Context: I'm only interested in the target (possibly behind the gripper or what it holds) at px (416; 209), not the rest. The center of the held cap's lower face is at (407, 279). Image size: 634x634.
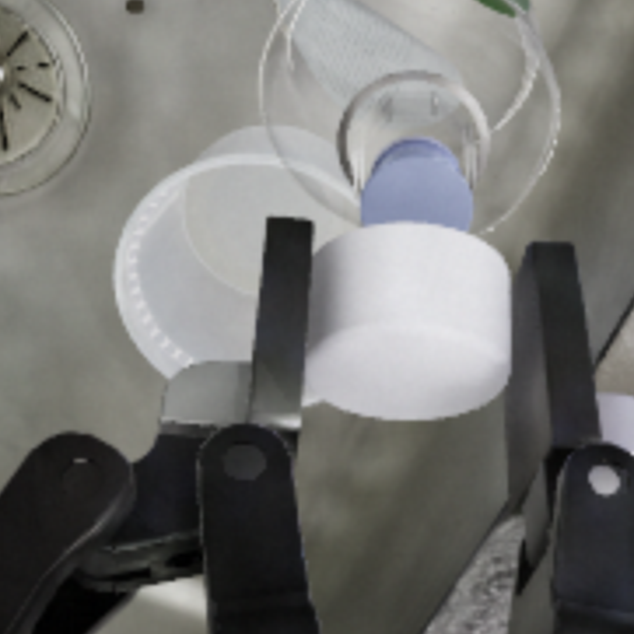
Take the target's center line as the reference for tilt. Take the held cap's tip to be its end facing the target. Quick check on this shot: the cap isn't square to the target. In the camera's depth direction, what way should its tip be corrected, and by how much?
Away from the camera, 31°
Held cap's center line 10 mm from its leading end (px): (406, 335)
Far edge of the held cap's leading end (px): (411, 328)
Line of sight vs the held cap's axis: 59°
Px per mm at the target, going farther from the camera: 5.1
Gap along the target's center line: 27 mm
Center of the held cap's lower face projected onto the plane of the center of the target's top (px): (405, 208)
